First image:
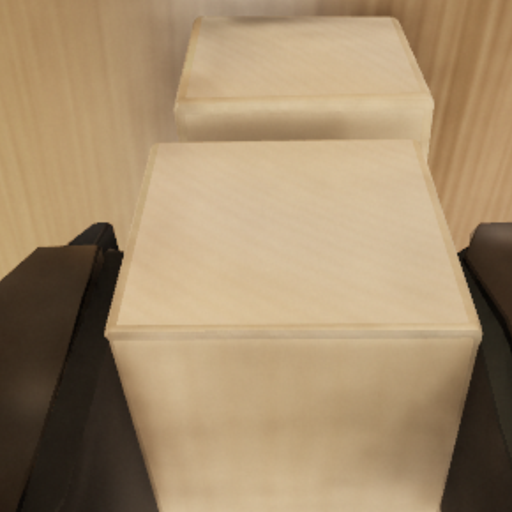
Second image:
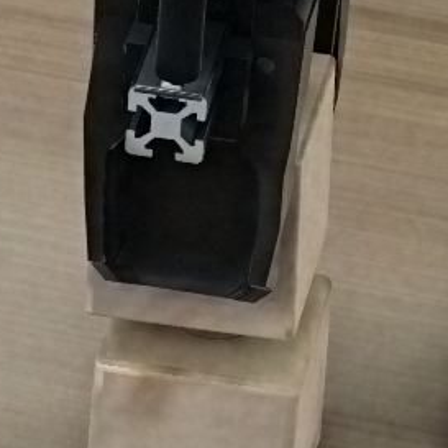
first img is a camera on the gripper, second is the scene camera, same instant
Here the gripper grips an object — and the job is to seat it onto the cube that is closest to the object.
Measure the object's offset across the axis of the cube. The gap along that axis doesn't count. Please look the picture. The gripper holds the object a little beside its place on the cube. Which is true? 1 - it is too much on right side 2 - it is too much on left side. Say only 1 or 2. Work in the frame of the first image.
2
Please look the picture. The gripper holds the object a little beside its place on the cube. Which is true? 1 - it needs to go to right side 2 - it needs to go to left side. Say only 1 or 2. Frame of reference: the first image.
1
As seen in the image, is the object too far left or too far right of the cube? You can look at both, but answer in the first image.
Too far left
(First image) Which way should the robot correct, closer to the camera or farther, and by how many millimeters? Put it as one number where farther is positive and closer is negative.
-1.8 mm
